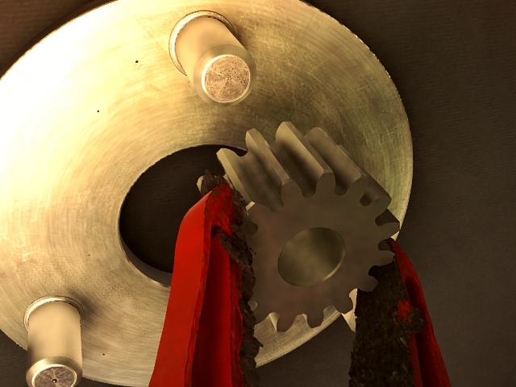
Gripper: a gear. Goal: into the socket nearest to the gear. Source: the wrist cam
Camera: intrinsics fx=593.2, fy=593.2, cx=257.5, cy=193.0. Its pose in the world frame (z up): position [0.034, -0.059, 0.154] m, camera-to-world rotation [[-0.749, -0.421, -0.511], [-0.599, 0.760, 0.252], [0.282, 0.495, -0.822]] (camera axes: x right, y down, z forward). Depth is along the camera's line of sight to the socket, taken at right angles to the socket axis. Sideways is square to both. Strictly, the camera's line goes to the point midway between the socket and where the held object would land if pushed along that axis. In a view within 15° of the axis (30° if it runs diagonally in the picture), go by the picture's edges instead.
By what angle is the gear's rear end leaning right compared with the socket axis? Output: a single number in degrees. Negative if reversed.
0.7
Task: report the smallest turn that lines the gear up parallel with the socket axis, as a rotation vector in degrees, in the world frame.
[-1, 0, 0]
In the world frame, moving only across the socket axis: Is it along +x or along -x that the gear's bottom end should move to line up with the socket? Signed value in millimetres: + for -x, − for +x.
2.9
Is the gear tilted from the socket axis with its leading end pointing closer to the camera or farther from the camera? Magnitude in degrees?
0.0°
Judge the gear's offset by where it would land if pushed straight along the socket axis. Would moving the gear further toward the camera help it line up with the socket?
No
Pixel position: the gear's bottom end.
(274, 199)
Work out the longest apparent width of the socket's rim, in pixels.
171 px
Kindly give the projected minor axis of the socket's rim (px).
138 px
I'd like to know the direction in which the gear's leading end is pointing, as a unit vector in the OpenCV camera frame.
[-0.29, -0.49, 0.82]
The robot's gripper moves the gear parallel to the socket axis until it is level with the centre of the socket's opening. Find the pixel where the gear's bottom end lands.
(247, 154)
